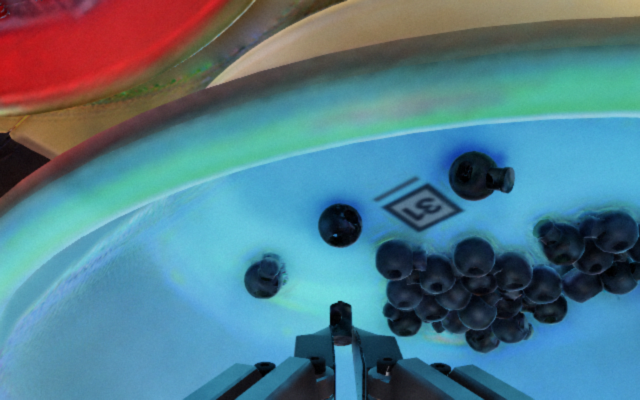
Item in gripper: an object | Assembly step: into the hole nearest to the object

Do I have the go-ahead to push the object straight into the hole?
Yes. It's lined up and straight, so push it straight in.
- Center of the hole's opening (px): (340, 240)
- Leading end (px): (340, 302)
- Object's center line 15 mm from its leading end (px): (341, 339)
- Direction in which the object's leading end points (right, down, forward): [0.00, -0.80, 0.59]
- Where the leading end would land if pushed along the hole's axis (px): (339, 240)
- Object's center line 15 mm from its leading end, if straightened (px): (341, 339)
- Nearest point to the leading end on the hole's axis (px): (341, 302)
